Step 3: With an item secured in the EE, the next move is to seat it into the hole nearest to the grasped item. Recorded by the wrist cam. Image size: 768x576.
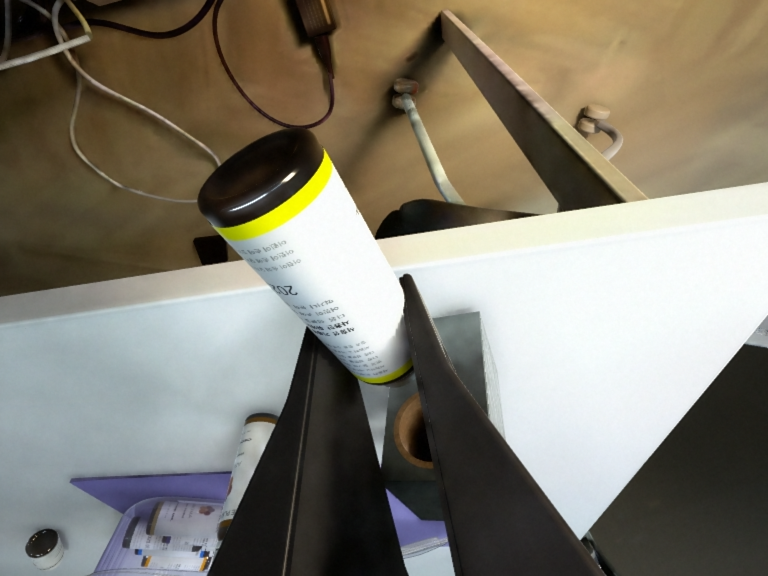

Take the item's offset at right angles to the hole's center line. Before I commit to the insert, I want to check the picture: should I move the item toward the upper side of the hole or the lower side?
Move it toward the lower side in the picture.
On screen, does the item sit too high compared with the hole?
Yes
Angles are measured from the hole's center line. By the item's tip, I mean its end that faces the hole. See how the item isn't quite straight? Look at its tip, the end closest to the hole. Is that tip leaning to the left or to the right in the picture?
Right
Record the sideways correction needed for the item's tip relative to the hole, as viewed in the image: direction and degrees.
Left, 2°
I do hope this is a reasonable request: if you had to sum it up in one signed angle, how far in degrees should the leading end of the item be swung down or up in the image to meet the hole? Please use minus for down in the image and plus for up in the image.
-3°
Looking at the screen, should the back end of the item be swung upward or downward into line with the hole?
upward
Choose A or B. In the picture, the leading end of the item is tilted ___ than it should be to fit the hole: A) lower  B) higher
B
